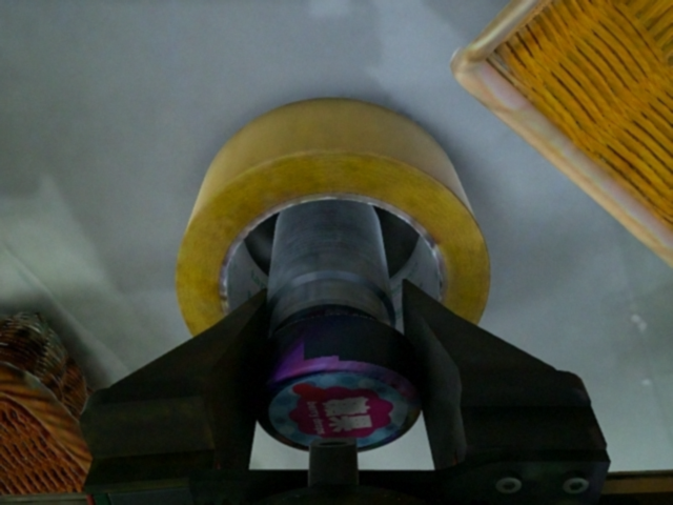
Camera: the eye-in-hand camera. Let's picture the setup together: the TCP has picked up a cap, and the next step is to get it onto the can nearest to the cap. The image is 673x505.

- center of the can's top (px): (330, 353)
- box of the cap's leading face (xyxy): [257, 313, 416, 409]
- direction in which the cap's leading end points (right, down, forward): [-0.02, -0.69, 0.73]
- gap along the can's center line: 5.4 mm
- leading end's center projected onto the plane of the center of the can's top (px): (336, 353)

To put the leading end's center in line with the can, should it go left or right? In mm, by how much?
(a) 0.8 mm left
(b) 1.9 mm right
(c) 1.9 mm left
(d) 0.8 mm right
c

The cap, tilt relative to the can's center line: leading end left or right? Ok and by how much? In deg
0°

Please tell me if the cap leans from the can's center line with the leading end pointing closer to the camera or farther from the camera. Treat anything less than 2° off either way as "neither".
closer

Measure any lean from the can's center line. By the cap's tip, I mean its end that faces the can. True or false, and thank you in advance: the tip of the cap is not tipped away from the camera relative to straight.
True
